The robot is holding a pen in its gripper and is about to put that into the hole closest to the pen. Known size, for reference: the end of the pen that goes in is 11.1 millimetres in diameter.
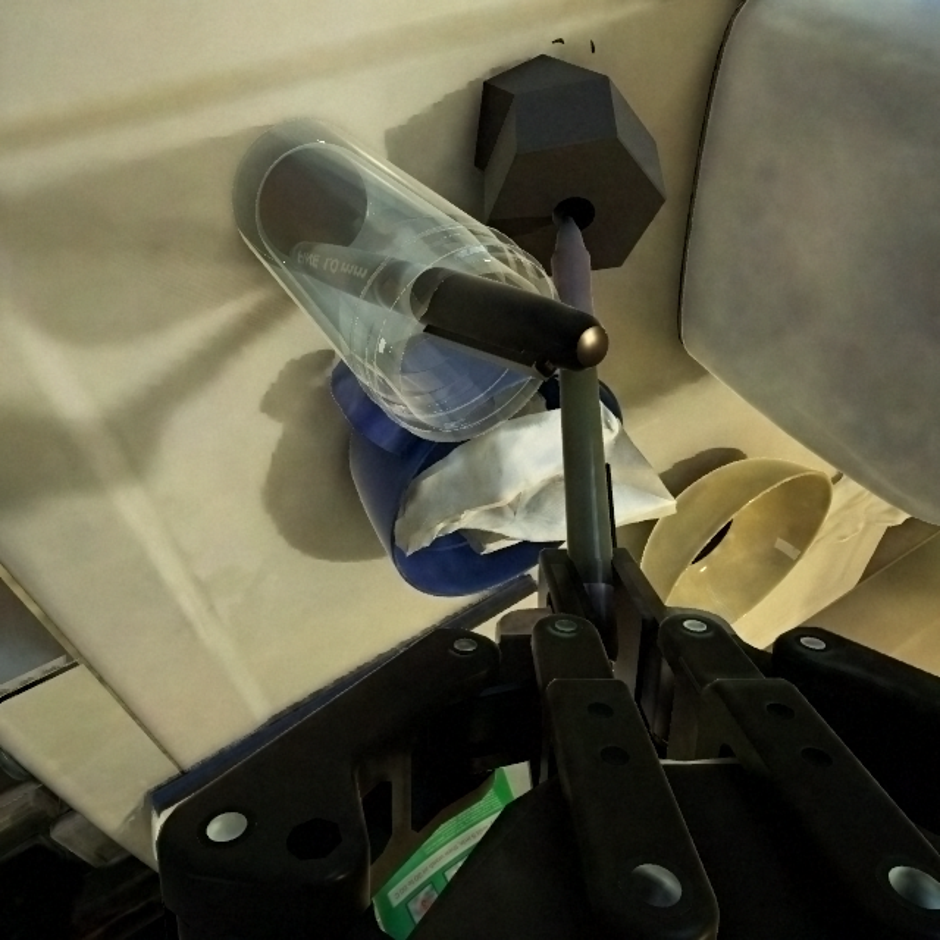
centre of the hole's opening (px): [573, 215]
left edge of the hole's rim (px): [552, 218]
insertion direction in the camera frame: [0.01, -0.86, 0.52]
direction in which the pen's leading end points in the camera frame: [0.02, -0.89, 0.46]
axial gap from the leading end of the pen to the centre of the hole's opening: 2 mm
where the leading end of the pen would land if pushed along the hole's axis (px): [567, 215]
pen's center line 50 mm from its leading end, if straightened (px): [579, 347]
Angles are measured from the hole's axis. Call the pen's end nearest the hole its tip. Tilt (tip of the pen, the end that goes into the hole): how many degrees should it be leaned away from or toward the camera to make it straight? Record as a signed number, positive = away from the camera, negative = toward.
3°
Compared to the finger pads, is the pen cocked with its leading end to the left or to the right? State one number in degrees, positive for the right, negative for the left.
1
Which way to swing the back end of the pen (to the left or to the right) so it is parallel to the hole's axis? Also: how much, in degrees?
right, 1°
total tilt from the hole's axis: 4°
